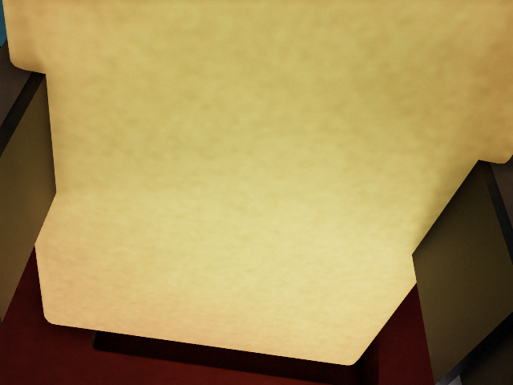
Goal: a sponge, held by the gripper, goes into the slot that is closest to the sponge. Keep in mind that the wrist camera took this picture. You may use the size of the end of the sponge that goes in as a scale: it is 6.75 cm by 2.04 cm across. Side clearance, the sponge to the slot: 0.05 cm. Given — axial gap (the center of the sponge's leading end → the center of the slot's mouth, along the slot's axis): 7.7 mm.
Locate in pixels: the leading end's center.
[208, 307]
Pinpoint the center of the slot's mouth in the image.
[244, 325]
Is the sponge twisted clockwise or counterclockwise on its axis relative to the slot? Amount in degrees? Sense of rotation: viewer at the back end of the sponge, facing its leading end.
0°
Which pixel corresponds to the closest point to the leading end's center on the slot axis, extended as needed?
[250, 317]
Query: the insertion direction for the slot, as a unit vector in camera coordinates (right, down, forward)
[-0.21, 0.45, 0.87]
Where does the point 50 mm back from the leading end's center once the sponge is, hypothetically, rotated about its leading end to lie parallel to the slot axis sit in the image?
[255, 215]
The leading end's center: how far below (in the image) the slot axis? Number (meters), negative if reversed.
-0.0017
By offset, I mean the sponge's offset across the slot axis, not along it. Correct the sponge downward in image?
Yes
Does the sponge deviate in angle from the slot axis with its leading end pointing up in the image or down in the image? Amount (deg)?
Down, 15°
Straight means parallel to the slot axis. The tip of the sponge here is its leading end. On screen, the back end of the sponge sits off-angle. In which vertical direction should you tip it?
Down
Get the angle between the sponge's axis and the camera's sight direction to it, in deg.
31°
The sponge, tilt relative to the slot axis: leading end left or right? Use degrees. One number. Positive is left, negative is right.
-1
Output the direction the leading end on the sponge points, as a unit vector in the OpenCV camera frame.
[-0.19, 0.66, 0.73]
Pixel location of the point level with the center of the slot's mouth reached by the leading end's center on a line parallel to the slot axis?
[204, 315]
